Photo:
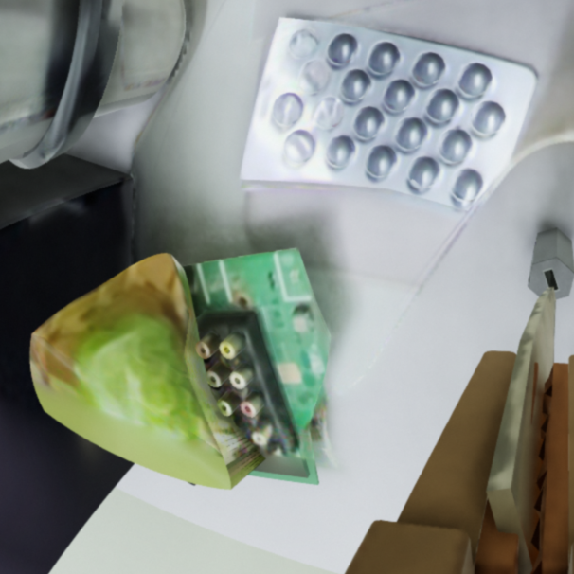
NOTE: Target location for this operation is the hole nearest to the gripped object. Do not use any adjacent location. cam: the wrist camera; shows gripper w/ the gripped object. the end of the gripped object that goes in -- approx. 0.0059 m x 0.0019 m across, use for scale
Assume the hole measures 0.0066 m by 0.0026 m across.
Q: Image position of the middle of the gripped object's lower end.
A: (550, 288)
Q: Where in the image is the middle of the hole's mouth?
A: (551, 280)
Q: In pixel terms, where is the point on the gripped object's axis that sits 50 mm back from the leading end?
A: (544, 342)
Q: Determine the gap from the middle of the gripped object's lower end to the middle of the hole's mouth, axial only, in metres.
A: 0.0077 m
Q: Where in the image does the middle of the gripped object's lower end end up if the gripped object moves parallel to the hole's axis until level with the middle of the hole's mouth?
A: (551, 279)
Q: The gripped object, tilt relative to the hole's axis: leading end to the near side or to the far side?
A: Far side
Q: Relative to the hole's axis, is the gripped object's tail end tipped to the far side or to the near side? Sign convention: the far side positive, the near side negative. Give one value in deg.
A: -9
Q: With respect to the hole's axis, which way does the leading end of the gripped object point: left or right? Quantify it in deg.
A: Right, 1°
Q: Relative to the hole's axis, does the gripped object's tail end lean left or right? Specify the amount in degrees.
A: Left, 1°
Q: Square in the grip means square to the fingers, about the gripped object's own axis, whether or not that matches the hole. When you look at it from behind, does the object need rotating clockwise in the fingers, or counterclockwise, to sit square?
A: clockwise
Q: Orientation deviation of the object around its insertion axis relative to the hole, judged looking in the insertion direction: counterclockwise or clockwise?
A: clockwise
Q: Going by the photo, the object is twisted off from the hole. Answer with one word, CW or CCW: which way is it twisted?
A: CW
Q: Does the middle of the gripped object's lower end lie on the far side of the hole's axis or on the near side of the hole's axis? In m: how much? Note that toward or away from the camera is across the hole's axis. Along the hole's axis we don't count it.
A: Near side, 0.0002 m
